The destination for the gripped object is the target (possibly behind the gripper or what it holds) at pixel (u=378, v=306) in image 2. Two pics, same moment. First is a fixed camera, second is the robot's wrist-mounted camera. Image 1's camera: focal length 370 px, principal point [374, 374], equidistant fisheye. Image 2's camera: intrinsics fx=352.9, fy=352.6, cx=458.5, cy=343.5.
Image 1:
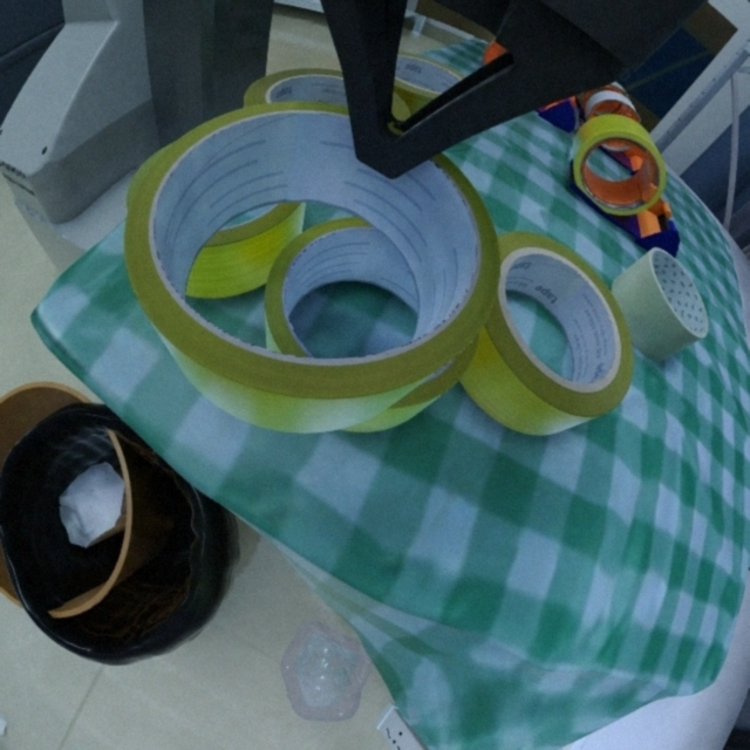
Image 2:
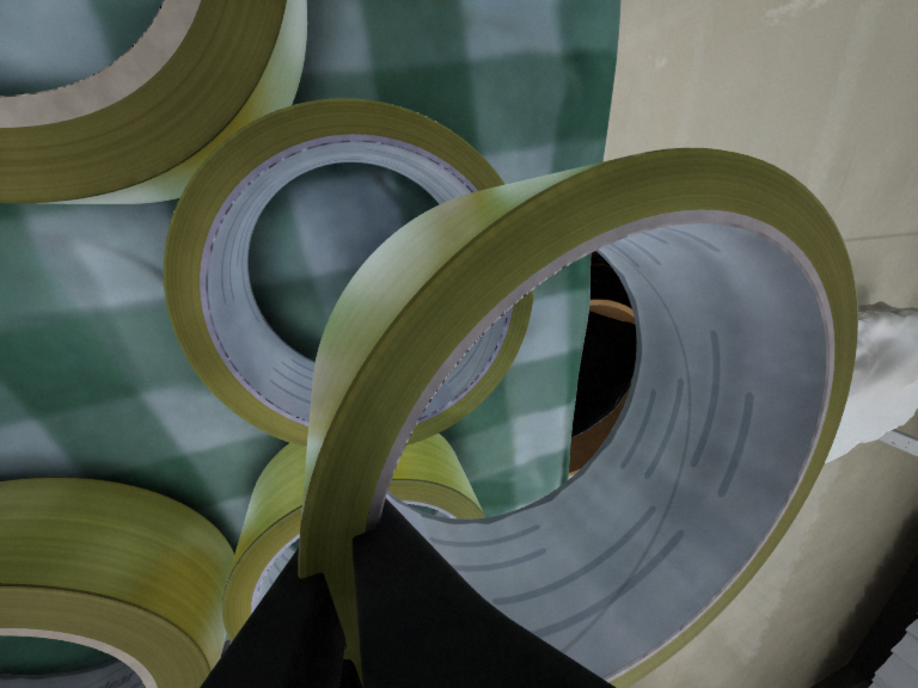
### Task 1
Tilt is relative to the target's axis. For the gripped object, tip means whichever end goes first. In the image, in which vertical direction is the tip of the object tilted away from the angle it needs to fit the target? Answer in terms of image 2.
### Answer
Down
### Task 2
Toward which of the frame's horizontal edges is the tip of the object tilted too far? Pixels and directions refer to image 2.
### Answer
Toward the bottom edge
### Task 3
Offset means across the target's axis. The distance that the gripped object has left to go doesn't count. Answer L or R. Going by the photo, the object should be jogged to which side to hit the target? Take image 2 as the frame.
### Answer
L
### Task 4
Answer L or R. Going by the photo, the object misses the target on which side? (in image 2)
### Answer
R
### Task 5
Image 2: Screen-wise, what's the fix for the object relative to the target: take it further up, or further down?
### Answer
Take it further up on the screen.
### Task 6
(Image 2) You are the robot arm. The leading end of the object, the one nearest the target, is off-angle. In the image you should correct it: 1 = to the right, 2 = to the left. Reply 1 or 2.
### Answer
1
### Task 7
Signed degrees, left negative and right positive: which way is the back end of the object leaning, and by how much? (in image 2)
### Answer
+2°
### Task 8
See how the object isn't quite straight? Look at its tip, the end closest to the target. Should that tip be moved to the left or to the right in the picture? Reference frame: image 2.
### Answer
Right
